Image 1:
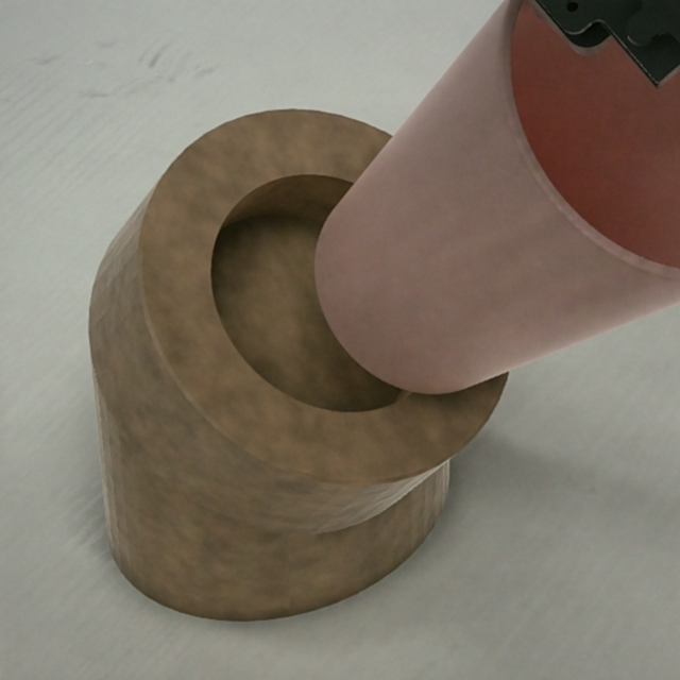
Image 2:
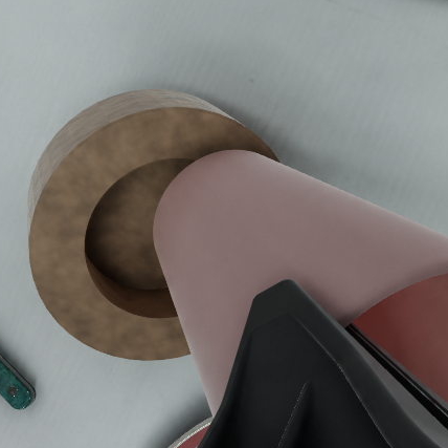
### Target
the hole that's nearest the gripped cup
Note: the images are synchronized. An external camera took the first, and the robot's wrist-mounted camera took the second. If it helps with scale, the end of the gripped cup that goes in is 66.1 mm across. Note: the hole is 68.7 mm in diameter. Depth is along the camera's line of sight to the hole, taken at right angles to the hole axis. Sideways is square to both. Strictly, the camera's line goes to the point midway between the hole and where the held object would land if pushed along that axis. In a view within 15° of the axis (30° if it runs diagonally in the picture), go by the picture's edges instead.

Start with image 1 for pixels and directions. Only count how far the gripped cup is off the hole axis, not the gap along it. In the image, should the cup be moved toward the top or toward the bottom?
Top
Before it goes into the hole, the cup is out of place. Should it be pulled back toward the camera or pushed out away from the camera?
Pulled back
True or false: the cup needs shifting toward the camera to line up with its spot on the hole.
True
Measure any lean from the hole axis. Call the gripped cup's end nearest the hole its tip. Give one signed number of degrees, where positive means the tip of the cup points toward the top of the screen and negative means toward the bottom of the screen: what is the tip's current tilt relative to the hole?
4
